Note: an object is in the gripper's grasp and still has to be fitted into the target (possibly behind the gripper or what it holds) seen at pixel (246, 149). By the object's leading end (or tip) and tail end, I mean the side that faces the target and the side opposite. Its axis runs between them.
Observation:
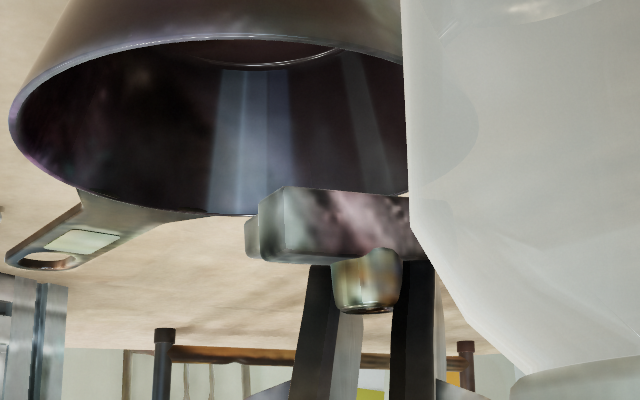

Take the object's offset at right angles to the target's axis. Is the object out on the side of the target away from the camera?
No
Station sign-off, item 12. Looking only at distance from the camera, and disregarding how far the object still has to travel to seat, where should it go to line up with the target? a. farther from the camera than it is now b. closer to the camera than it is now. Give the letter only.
a
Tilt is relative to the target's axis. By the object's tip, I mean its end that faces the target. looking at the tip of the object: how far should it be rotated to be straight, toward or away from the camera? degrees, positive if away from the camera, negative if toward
+3°
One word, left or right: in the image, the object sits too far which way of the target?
right
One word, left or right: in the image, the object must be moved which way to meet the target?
left
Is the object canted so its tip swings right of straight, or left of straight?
Left
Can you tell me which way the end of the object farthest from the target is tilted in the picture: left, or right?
Right
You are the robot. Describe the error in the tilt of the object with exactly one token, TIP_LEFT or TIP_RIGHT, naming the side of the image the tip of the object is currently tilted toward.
TIP_LEFT
